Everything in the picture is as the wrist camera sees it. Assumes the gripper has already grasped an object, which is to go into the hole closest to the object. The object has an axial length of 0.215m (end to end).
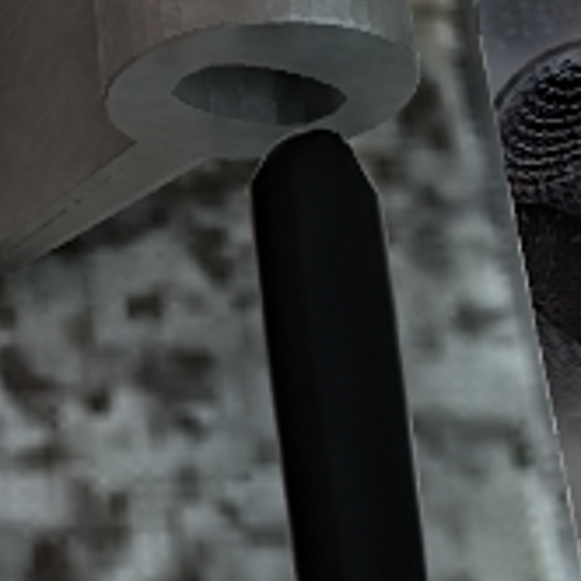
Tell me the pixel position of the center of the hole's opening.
[259, 95]

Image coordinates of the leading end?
[308, 143]

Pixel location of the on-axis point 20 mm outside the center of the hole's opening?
[278, 255]

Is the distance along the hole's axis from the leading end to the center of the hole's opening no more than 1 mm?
no

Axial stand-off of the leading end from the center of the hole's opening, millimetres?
7.0 mm

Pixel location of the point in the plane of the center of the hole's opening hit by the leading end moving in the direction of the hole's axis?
[301, 89]

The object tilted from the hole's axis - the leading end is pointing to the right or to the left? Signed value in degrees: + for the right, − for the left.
0

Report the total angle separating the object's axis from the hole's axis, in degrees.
0°
